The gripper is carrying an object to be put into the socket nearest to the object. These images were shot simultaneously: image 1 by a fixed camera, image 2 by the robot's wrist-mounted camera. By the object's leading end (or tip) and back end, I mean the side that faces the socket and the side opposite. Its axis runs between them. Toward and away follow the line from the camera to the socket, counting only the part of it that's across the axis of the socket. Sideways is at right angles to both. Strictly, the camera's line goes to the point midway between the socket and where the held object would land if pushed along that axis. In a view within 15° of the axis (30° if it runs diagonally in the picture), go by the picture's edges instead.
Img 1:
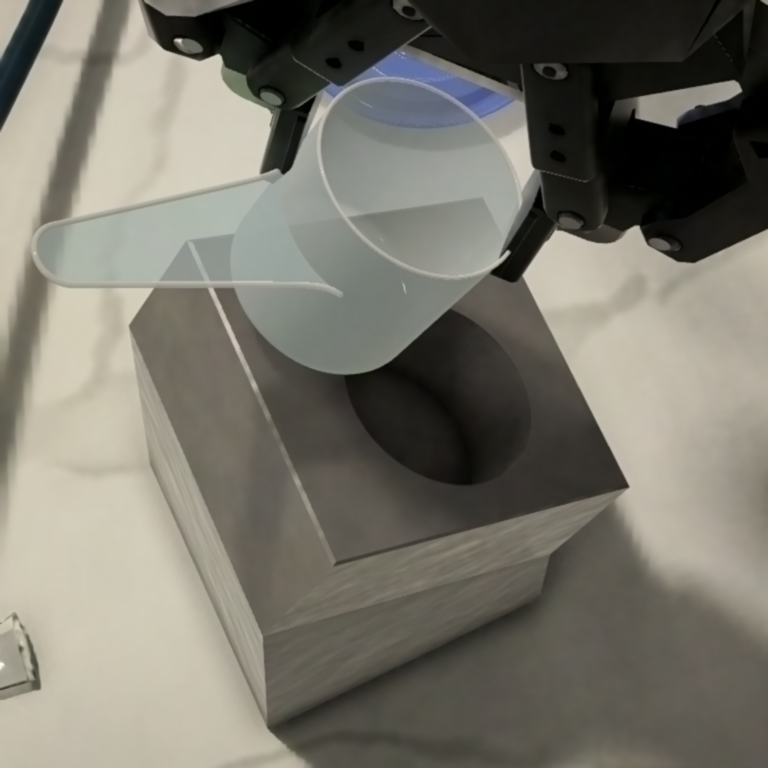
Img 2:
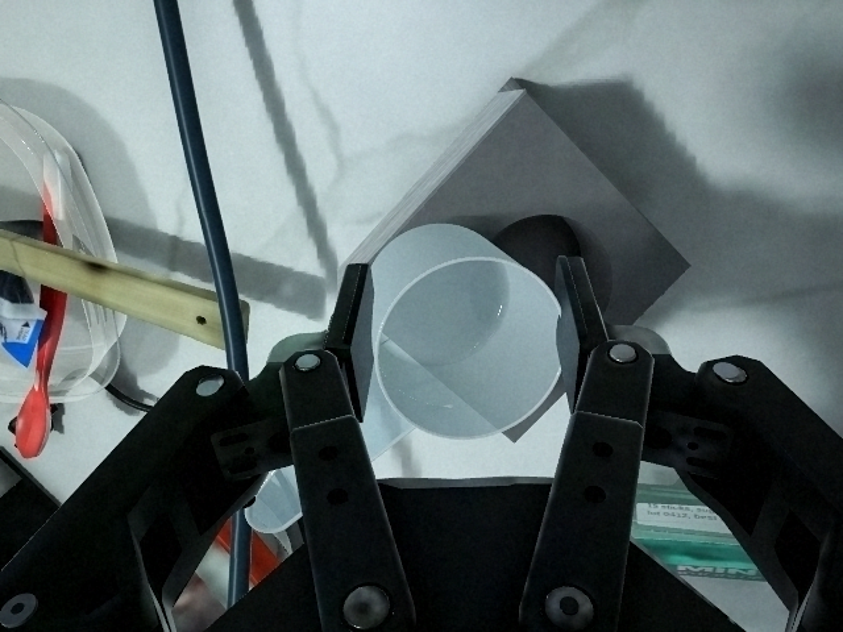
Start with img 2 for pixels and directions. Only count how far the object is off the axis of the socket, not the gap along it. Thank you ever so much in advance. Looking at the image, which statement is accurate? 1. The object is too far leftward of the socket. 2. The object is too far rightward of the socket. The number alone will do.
1
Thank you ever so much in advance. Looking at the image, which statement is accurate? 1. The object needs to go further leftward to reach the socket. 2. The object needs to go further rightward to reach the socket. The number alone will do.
2
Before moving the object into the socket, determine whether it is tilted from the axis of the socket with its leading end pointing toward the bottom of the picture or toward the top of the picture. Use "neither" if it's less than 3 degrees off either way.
neither
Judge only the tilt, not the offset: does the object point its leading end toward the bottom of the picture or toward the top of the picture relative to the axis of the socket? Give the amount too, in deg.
up, 2 degrees
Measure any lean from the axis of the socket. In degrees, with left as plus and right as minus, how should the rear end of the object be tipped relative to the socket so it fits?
+2°
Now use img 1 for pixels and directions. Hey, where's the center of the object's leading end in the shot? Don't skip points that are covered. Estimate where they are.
(319, 287)
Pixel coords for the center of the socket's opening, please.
(439, 390)
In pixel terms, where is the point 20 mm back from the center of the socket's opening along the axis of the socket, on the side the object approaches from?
(481, 346)
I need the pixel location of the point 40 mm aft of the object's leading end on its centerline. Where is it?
(405, 194)
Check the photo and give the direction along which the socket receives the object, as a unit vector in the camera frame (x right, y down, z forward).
[-0.44, 0.49, 0.75]
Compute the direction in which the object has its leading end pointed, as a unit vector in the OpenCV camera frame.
[-0.46, 0.44, 0.77]
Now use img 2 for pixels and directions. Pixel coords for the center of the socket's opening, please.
(542, 288)
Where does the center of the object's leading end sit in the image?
(436, 294)
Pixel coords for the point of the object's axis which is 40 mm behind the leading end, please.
(466, 341)
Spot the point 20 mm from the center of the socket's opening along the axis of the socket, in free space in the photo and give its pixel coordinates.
(562, 304)
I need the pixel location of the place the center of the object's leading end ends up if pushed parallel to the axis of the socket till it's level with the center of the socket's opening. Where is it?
(432, 288)
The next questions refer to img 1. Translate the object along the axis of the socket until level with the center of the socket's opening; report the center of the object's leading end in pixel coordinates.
(305, 305)
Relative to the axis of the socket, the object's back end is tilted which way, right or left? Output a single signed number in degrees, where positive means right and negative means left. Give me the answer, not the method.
3
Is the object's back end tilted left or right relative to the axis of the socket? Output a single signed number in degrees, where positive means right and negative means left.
3
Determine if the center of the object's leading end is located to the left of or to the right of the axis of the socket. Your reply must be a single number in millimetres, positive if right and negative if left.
-35.2
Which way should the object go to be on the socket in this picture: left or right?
right
